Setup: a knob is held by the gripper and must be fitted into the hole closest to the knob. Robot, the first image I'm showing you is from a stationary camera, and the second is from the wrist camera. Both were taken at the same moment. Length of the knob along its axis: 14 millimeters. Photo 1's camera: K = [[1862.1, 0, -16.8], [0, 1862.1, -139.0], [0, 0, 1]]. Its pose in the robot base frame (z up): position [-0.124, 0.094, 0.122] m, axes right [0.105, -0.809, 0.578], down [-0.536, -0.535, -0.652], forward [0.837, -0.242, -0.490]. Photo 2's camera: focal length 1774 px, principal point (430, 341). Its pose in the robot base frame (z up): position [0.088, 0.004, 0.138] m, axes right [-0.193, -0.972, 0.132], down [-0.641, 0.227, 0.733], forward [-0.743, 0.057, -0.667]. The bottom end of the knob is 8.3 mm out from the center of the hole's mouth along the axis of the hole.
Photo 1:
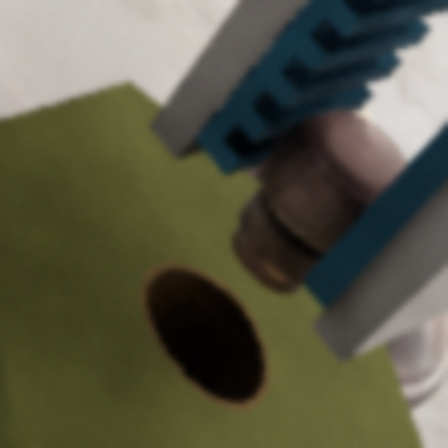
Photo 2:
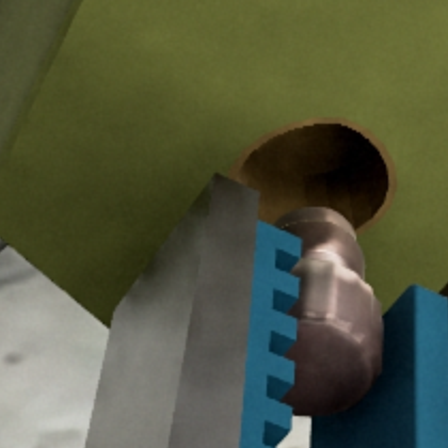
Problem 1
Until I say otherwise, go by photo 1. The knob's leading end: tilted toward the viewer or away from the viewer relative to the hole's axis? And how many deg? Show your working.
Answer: If it were straight, the knob would be seen about 58° from end-on
It's seen about 56° from end-on
Its tail end leans 58 - 56 = 2° toward the viewer, so its leading end points away from the viewer
=> Away, 2°
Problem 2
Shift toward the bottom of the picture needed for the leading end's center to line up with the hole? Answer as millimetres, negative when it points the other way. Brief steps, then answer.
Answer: Leading end at (267, 260), hole at (207, 332)
Gap along the axis ≈ 8.3 mm
Pushed straight in, it lands at (204, 313)
Its miss has a component of 17.1 px toward the top of the picture
Scale that way ≈ 12.18 px/mm
Offset = 17.1 / 12.18 = 1.4 mm
=> 1.4
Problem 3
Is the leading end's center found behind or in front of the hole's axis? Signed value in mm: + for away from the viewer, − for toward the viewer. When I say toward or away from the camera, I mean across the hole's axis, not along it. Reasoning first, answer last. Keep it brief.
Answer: Photo 1: leading end at (267, 260), hole at (207, 332)
Photo 2: leading end at (312, 238), hole at (314, 183)
Let g be the gap along the axis, d the offset away from photo 1's camera, and s the offset downward in photo 1
s ≈ -1.4 mm
In photo 1 it looks 7.6 mm out along the axis: 0.83 g + 0.56 d = 7.6
In photo 2 it looks 4.2 mm out along the axis: 0.68 g - 0.67 d + 0.31 s = 4.2
Solving: g = 8.2 mm, d = 1.4 mm
=> 1.4
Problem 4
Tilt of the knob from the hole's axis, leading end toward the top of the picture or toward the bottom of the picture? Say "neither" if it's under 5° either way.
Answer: Down
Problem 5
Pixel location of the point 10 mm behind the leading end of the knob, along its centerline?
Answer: (336, 183)
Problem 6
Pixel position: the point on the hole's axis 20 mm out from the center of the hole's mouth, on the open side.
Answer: (368, 199)
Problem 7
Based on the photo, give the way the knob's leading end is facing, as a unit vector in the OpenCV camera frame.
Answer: [-0.48, 0.72, 0.50]
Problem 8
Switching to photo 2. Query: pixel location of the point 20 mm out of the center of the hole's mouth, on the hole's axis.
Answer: (337, 363)
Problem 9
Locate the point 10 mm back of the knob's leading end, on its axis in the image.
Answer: (308, 332)
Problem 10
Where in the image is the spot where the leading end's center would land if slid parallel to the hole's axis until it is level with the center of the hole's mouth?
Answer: (303, 167)
